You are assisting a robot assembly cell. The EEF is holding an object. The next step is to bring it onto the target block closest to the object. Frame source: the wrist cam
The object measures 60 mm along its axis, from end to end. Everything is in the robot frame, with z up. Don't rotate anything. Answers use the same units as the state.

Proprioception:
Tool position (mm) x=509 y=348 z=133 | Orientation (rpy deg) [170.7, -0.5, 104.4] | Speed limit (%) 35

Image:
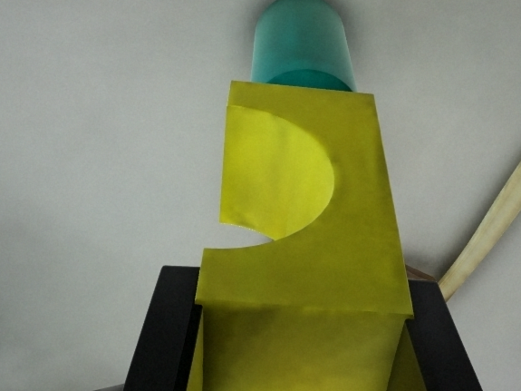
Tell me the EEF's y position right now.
348

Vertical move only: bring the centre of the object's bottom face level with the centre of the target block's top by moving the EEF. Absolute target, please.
x=509 y=348 z=112

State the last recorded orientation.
[170.7, -0.5, 104.4]
